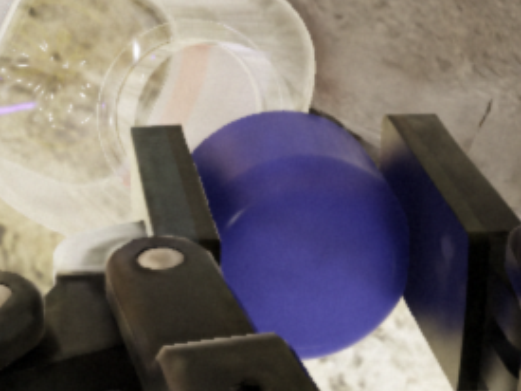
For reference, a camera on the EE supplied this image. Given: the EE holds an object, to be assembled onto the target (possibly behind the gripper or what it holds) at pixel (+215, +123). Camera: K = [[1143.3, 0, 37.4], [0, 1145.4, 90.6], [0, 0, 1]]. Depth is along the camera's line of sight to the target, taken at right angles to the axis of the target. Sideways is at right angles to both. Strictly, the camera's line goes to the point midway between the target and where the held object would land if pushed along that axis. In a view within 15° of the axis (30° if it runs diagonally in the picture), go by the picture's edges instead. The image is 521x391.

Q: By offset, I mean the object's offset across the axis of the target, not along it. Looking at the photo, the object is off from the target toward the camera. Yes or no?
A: No

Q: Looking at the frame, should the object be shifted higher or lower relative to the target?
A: Higher

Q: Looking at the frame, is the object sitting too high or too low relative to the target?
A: Too low

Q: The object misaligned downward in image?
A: Yes

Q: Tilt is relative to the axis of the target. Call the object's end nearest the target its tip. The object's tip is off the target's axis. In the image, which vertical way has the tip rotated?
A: Up

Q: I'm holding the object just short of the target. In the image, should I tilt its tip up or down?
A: Down
